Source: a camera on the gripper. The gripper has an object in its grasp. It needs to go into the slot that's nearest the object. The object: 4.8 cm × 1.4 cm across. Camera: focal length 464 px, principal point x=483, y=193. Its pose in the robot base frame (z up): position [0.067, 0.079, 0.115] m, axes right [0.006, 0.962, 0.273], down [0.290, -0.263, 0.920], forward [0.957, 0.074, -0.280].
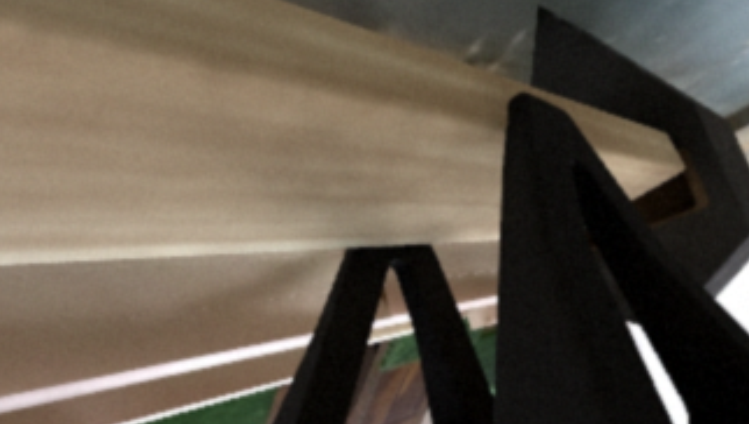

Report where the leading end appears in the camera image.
x=614, y=188

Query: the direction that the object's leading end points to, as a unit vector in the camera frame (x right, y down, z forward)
[0.68, 0.04, 0.73]

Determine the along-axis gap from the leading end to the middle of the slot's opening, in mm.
2.9

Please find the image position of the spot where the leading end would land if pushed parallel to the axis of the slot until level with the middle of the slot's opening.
x=618, y=188

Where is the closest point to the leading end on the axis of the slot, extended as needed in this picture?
x=611, y=210

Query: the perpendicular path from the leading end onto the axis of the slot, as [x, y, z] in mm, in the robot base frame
[2.6, -2.7, 6.5]

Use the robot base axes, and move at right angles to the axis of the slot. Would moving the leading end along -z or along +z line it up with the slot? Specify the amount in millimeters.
6.5 mm +z

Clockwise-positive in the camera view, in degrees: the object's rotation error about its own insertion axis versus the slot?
-6.5°

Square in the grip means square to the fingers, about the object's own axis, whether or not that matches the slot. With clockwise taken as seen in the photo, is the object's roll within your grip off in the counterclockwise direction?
Yes

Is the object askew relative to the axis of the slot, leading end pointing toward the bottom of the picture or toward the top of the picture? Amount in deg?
0.9° down

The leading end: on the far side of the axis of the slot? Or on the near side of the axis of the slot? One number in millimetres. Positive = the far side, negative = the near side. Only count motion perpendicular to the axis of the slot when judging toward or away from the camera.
-0.8

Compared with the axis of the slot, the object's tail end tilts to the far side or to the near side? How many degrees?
0.6° to the far side

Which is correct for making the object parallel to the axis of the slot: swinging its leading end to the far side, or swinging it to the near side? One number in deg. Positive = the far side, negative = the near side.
0.6

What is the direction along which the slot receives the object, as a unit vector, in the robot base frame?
[0.72, 0.70, 0.00]
